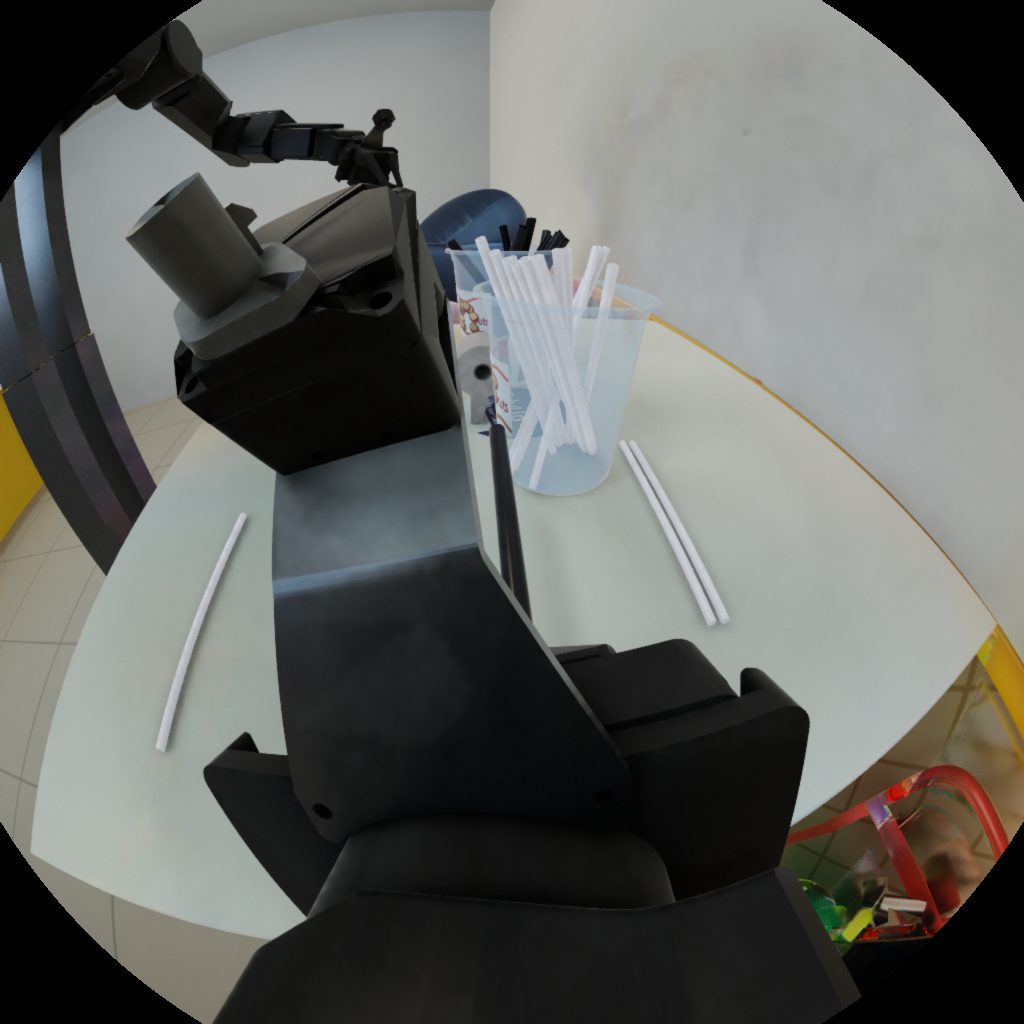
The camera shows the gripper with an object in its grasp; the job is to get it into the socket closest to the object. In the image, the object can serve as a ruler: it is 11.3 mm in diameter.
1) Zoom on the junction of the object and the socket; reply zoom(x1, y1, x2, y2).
zoom(410, 340, 560, 490)
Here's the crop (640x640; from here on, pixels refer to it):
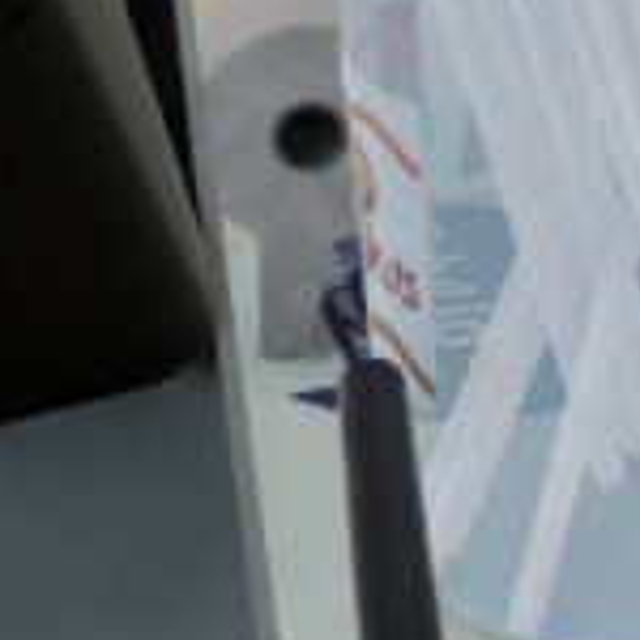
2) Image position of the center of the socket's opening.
(309, 137)
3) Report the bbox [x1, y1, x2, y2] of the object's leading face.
[337, 357, 407, 418]
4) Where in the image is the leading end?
(372, 388)
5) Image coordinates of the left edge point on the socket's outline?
(277, 141)
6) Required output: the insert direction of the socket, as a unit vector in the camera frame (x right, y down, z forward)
[-0.10, -0.65, 0.75]
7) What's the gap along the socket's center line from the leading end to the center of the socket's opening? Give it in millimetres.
Can't tell exactly at this size: probably 92 to 132 mm. A closer look would settle it.
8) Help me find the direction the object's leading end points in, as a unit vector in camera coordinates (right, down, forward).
[-0.08, -0.65, 0.75]
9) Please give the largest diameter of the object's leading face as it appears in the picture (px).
70 px
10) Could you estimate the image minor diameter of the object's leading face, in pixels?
60 px
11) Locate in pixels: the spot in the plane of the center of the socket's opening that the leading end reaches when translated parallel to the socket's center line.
(336, 135)
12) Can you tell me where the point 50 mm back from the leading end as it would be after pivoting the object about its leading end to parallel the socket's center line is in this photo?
(397, 565)
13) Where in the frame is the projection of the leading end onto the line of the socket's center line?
(336, 390)
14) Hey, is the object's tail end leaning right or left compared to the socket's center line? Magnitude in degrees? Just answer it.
left, 0.8 degrees
